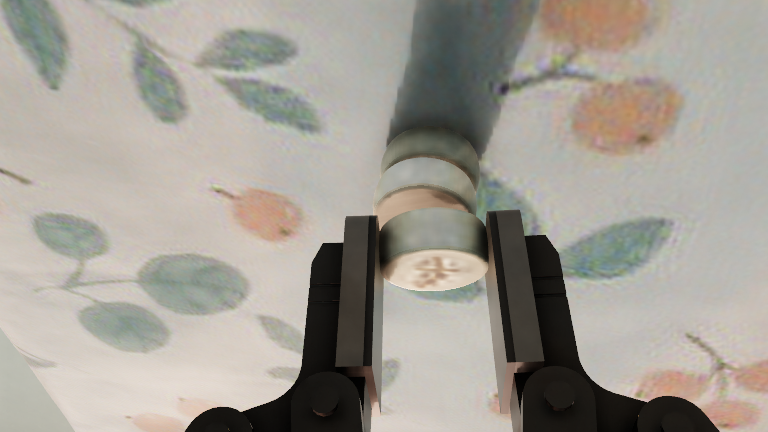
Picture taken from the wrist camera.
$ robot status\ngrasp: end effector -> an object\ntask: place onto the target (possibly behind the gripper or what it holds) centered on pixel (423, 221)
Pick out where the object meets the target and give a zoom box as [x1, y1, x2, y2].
[340, 130, 550, 340]
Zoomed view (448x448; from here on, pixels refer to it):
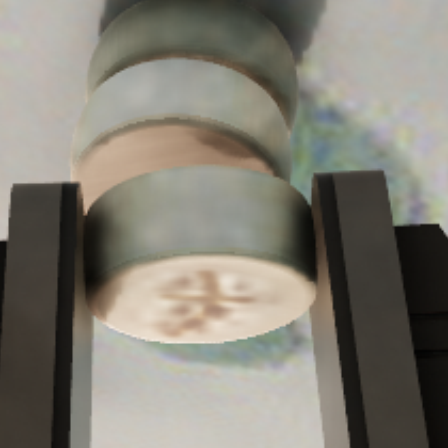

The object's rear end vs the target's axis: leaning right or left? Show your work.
Leading end at (196, 214)
10 mm back along its center line: (201, 302)
If it were straight, that would be at (191, 287)
The difference has a component of 11.6 px right
At about 9.92 px/mm, that's 11.6 / 9.92 = 1.2 mm
Its rear end leans asin(1.2 / 10) = 7° that way, so its leading end points left
Answer: Right

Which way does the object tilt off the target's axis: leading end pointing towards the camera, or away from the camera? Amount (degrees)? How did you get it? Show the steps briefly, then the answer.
If it were straight, the object would be seen about 47° from end-on
It's seen about 63° from end-on
Its rear end leans 63 - 47 = 16° away from the camera, so its leading end points towards the camera
Answer: Towards, 16°

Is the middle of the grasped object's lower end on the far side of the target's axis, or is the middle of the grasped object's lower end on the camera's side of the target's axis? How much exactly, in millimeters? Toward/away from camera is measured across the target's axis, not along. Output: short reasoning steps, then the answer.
Leading end at (196, 214), target at (177, 195)
Gap along the axis ≈ 7.1 mm
Pushed straight on, it lands at (200, 166)
Its miss has a component of 31.0 px towards the camera
Scale that way ≈ 6.33 px/mm
Offset = 31.0 / 6.33 = 4.9 mm
Answer: Camera's side, 4.9 mm

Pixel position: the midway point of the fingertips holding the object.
(200, 283)

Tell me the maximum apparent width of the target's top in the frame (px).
216 px

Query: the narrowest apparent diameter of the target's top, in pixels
147 px

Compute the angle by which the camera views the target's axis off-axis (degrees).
47°

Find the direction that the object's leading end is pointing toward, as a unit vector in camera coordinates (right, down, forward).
[-0.02, -0.88, 0.47]

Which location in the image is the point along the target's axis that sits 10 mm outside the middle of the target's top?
(171, 264)
